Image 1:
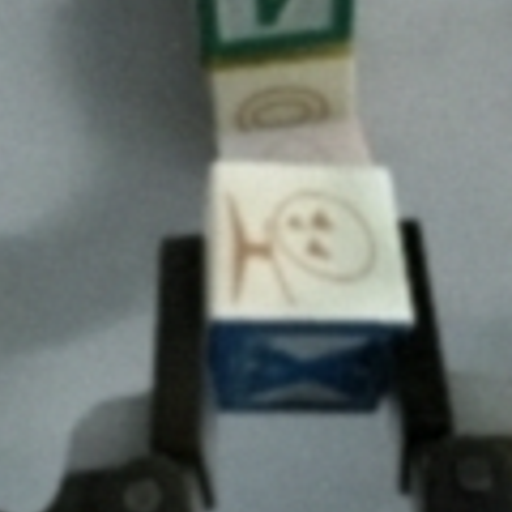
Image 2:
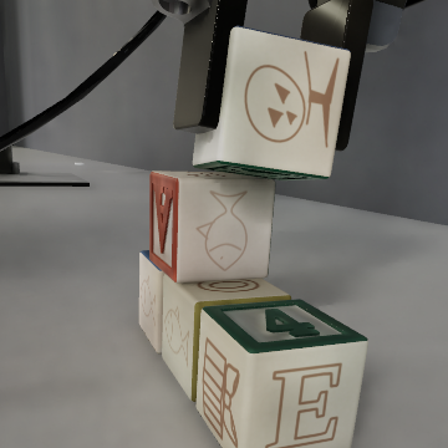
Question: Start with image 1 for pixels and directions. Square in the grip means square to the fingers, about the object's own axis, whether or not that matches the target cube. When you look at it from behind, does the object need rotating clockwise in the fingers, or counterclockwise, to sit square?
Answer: counterclockwise

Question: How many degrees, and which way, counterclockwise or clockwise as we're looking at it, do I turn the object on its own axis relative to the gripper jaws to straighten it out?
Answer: 9 degrees counterclockwise

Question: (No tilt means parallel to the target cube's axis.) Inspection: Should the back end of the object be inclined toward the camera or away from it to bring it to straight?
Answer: The back end should be inclined 4° toward the camera.

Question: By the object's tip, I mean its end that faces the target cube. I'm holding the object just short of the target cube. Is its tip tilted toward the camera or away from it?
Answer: Toward the camera.

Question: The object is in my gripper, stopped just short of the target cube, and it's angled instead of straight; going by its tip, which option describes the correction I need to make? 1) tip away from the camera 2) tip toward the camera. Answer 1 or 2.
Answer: 1

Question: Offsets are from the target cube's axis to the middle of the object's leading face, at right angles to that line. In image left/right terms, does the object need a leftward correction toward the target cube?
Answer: No

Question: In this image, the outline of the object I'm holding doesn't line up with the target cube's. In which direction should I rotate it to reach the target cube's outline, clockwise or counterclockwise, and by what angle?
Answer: Counterclockwise, 8°.

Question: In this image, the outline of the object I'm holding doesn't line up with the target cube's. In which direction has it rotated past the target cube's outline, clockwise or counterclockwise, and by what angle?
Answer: Clockwise, 8°.

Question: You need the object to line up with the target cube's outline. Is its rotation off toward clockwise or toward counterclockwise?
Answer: It's off toward clockwise.

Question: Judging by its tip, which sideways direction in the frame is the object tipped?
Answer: Right

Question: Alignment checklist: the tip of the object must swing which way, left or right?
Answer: left
